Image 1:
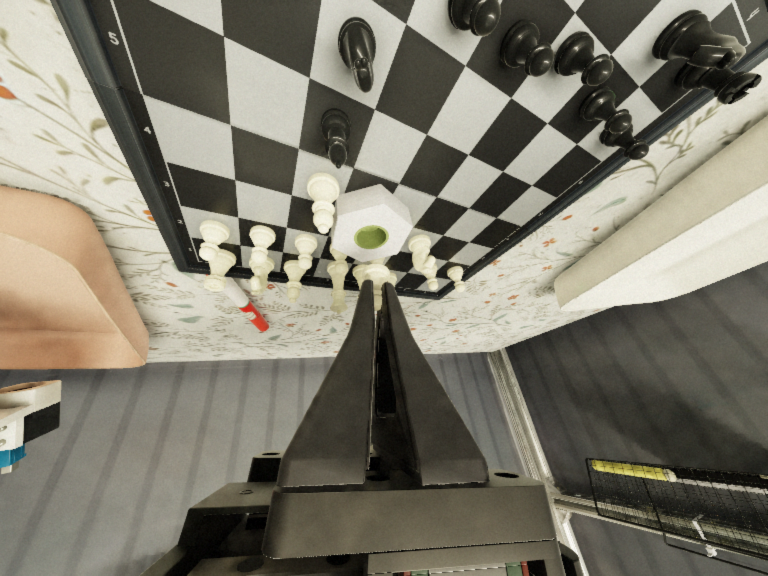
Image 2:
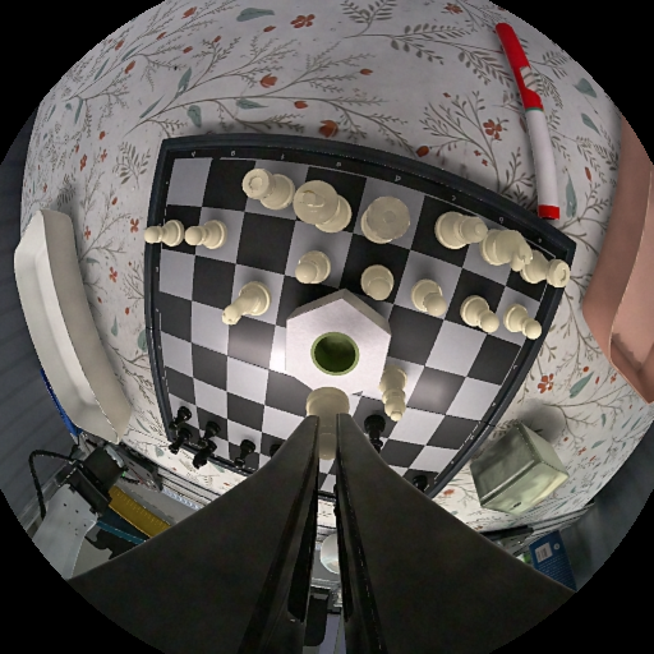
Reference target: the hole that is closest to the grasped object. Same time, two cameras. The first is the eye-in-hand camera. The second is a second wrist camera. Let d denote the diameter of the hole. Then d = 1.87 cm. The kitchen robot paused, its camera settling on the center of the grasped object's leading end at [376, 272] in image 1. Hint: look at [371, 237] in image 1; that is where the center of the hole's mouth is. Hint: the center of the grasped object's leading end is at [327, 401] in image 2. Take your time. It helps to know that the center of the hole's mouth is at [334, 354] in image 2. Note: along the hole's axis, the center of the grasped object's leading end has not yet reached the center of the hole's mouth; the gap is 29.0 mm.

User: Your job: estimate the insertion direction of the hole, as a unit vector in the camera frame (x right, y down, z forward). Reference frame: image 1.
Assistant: [-0.13, -0.87, 0.48]

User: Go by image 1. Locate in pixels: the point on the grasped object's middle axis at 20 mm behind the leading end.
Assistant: [375, 302]

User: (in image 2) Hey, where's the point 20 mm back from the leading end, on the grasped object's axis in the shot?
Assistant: [327, 447]

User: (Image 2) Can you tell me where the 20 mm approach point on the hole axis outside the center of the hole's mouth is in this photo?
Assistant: [328, 378]

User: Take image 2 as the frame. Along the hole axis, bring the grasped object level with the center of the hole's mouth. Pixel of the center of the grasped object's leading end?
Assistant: [337, 362]

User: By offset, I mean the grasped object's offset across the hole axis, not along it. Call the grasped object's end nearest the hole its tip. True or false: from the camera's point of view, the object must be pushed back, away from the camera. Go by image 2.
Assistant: False

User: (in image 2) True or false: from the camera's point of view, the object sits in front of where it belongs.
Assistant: False

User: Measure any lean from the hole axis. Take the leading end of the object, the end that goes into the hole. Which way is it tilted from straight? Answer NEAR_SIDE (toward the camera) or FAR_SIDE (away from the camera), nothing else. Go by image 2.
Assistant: NEAR_SIDE

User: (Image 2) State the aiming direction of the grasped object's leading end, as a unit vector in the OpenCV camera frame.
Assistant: [0.01, -0.46, 0.89]

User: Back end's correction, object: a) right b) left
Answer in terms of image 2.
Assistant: b

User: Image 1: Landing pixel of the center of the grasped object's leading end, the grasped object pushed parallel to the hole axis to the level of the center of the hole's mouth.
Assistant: [370, 233]

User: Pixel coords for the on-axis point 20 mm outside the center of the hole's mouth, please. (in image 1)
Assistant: [374, 263]

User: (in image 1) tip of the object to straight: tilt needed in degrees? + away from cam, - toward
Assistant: -8°

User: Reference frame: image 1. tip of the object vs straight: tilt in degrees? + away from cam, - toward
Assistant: +8°
